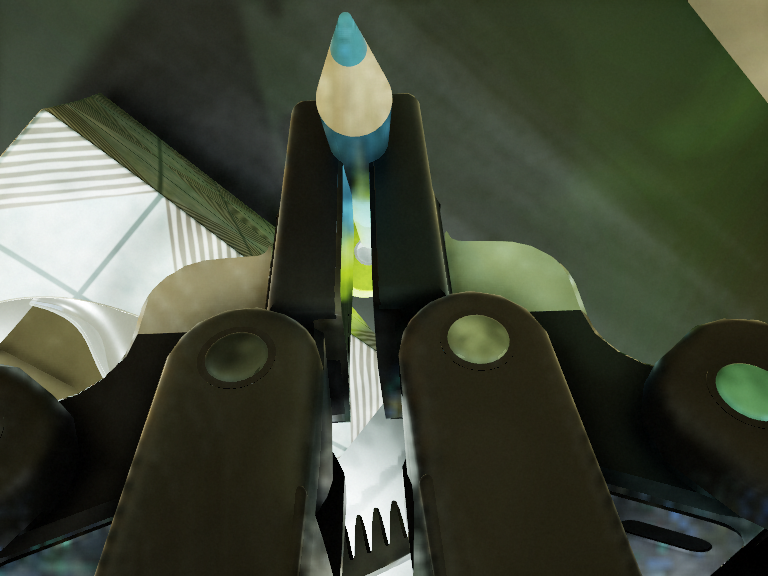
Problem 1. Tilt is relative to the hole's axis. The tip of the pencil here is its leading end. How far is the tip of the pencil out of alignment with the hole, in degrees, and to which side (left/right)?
7 degrees, right

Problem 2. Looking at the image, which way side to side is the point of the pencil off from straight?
Right

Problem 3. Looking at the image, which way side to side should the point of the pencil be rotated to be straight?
Left

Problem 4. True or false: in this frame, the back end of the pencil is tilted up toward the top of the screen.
False

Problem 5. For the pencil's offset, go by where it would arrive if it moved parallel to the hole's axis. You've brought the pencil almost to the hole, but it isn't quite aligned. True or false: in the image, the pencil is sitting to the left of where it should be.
True

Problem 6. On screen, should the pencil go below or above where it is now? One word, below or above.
above
